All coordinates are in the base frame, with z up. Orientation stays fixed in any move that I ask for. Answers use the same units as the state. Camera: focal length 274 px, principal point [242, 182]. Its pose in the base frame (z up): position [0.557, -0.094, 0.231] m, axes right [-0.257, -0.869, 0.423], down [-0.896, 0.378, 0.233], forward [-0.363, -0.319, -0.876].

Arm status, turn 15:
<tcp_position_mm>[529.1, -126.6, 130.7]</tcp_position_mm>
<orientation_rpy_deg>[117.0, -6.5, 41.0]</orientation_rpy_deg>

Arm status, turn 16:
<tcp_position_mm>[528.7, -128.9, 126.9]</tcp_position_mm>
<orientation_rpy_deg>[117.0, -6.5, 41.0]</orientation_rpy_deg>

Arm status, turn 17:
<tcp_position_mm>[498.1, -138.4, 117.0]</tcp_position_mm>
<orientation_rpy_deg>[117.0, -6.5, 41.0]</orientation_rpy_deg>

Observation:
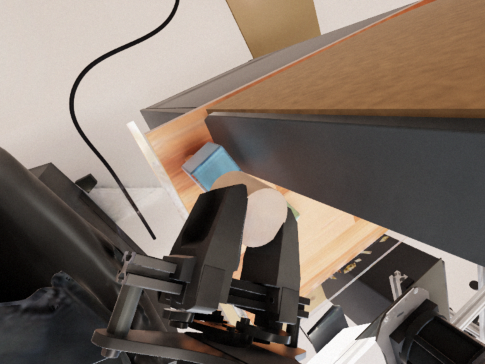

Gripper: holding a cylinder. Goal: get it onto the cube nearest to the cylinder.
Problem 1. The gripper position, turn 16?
[528.7, -128.9, 126.9]

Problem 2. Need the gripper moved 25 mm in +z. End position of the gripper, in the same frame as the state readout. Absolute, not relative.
[498.1, -138.4, 142.0]

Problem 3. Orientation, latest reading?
[117.0, -6.5, 41.0]
